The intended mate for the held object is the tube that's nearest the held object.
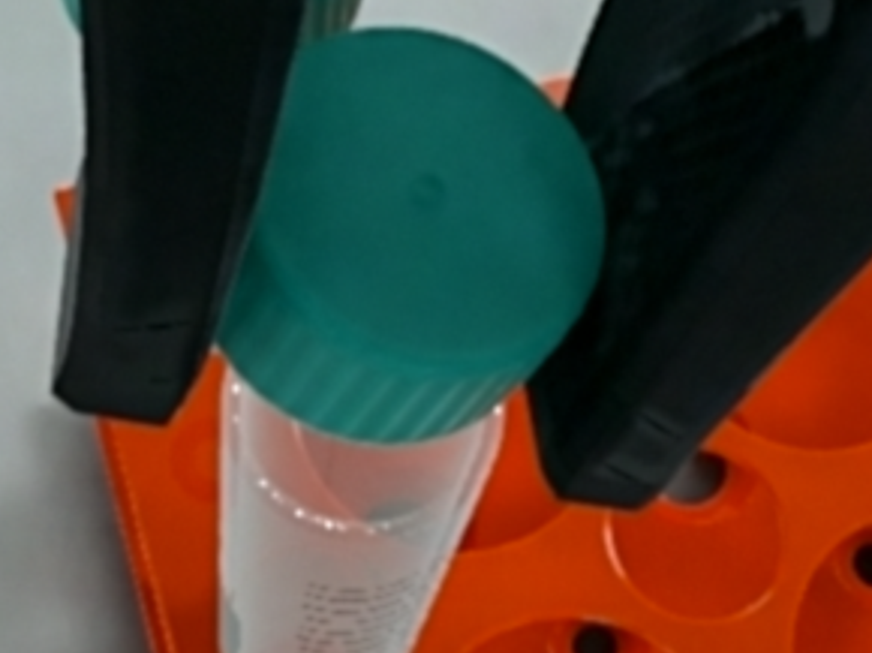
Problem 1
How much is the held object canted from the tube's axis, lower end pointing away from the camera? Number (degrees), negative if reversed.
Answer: -5

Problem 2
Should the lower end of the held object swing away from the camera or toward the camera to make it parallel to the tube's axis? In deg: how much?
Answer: Away, 5 deg

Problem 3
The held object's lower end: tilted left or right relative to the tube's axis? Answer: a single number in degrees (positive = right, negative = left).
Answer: -12

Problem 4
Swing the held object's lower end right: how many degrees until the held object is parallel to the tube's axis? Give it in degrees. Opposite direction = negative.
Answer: 12

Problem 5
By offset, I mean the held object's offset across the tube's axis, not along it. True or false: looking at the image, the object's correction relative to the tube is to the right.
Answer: True

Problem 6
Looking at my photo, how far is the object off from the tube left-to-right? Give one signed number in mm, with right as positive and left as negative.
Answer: -1.2 mm

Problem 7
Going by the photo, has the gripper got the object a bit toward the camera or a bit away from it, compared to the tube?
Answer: A bit away from the camera, 6.1 mm.

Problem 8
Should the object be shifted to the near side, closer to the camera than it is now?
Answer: Yes
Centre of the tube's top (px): (364, 403)
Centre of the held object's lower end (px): (371, 271)
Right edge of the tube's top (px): (503, 432)
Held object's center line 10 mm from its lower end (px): (425, 194)
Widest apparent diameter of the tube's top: 284 px
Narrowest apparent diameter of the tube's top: 267 px
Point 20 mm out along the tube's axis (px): (394, 270)
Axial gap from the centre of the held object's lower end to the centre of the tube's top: 5.2 mm
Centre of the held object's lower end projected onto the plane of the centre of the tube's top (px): (364, 305)
